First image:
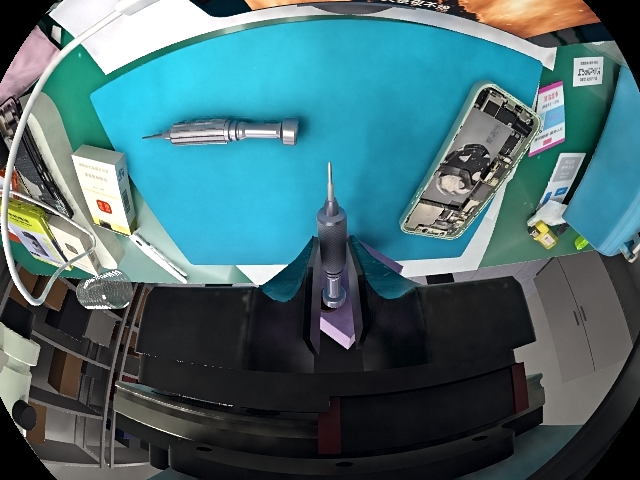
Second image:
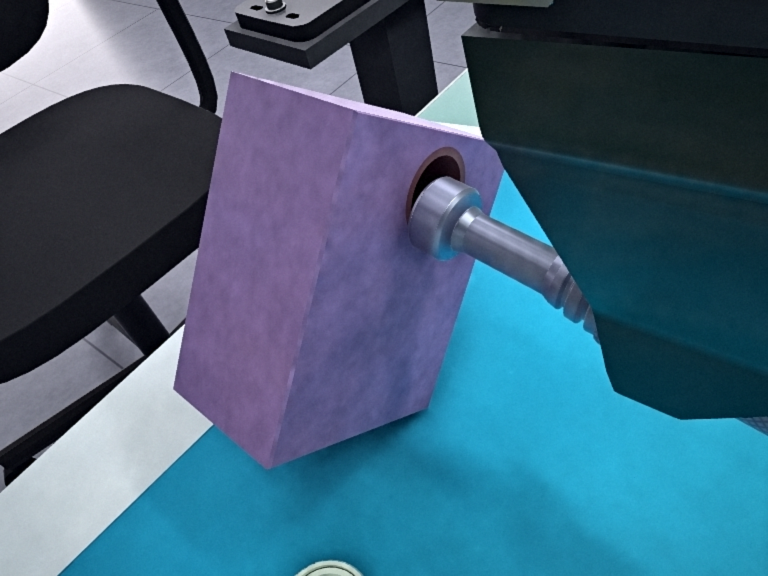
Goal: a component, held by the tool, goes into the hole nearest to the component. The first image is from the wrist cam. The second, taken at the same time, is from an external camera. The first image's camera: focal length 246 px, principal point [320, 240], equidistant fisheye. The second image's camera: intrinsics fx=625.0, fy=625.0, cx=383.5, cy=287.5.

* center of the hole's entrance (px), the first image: [327, 299]
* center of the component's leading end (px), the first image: [334, 298]
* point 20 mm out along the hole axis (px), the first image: [326, 288]
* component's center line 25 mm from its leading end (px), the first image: [333, 280]
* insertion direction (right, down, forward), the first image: [0.06, 0.61, 0.79]
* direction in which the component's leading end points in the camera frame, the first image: [0.06, 0.70, 0.71]
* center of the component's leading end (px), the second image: [429, 211]
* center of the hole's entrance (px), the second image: [436, 193]
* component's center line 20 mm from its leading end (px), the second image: [506, 249]
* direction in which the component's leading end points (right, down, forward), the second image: [-0.76, -0.46, 0.47]
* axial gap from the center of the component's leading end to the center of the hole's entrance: 2.5 mm
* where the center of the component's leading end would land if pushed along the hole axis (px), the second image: [421, 207]
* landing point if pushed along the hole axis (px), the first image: [334, 299]
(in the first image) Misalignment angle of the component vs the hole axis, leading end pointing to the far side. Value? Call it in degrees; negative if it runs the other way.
-6.8
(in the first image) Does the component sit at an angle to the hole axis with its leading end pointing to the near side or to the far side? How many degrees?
6.8 degrees to the near side
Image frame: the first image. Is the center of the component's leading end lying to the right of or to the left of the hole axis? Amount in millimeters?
5.6 mm right
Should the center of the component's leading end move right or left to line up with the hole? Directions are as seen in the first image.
left
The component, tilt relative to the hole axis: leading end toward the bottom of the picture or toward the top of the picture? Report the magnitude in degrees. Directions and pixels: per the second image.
4.3 degrees up
